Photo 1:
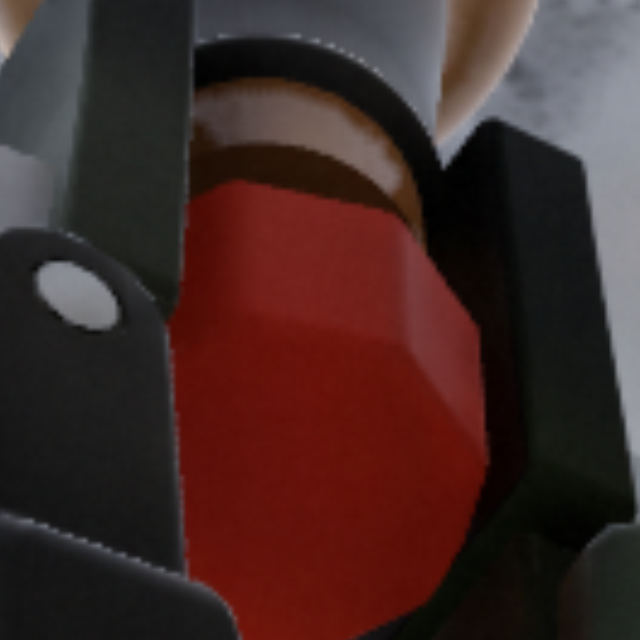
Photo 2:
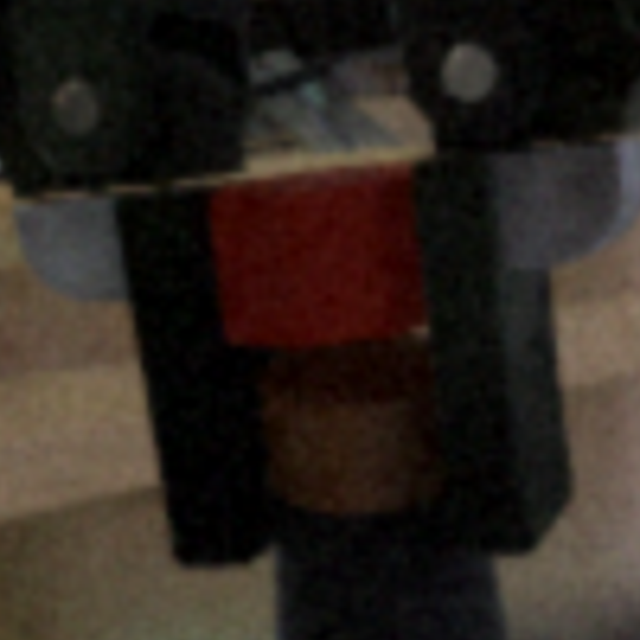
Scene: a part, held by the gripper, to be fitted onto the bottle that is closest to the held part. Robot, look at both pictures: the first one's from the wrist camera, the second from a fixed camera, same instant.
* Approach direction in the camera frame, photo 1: [0.06, -0.32, 0.95]
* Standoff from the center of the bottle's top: 4 mm
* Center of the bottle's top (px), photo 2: (362, 366)
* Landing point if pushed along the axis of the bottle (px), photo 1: (266, 324)
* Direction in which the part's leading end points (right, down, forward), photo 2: [0.10, 0.96, 0.25]
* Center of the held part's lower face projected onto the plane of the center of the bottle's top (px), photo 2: (356, 360)
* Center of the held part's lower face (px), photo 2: (351, 318)
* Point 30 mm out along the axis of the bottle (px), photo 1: (270, 544)
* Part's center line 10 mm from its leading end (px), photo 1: (271, 457)
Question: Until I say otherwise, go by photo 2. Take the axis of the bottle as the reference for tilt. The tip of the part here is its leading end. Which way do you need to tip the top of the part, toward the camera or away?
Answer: toward
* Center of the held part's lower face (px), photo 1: (267, 357)
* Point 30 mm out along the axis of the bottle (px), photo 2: (325, 60)
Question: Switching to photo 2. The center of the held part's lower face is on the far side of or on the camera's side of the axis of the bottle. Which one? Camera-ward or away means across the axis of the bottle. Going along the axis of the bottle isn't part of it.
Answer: Far side
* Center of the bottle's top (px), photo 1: (263, 297)
